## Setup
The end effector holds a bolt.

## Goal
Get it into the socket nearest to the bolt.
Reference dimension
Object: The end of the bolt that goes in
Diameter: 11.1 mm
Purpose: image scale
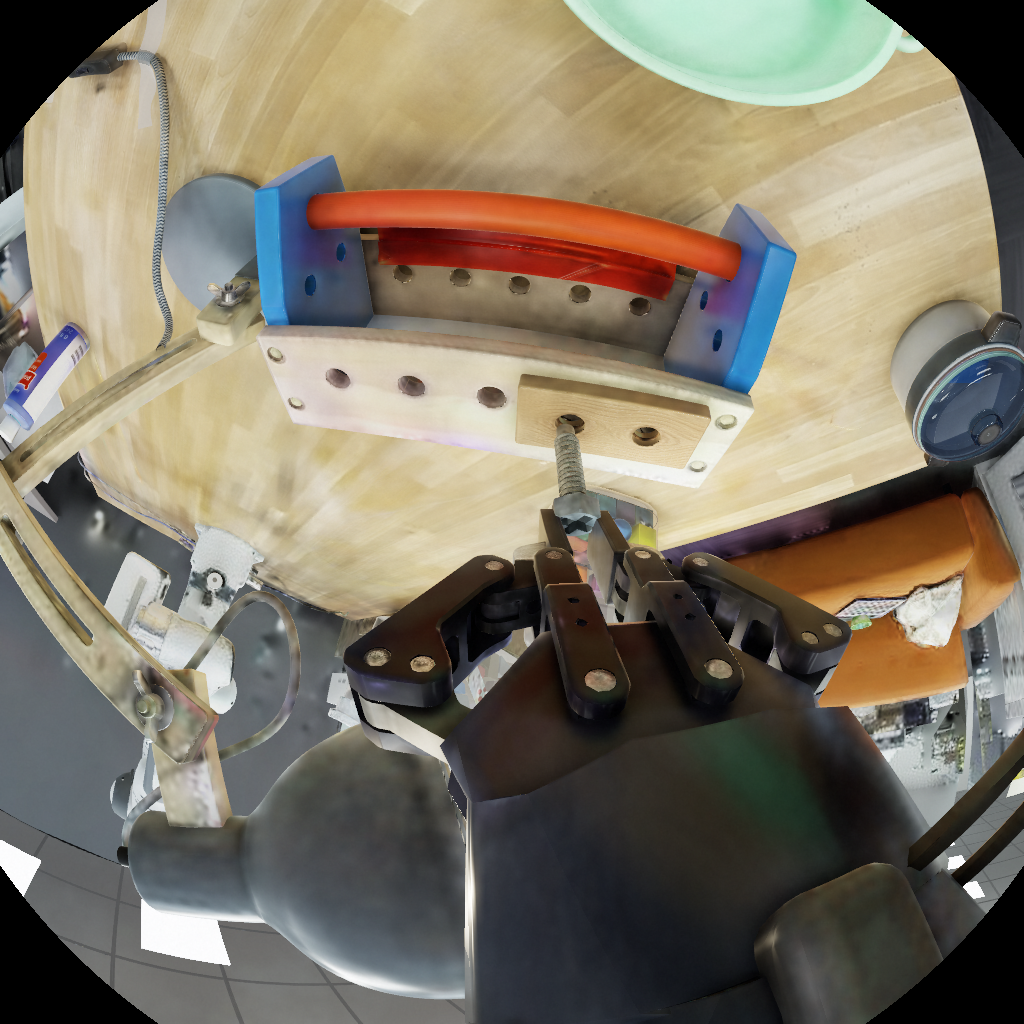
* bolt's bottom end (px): x=564, y=429
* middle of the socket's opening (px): x=570, y=424
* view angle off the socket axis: 47°
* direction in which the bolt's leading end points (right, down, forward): [-0.02, -0.85, 0.52]
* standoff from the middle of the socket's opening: 2.4 mm
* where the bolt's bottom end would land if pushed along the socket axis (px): x=565, y=425
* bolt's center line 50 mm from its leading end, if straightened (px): x=554, y=523

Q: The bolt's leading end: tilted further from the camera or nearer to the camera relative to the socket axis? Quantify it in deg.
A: further, 1°

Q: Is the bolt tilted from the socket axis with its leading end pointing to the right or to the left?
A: left

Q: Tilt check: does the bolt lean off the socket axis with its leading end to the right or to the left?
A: left

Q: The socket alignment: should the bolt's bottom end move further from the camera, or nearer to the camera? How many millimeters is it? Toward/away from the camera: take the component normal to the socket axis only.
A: nearer, 0.7 mm
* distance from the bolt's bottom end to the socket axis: 2.3 mm
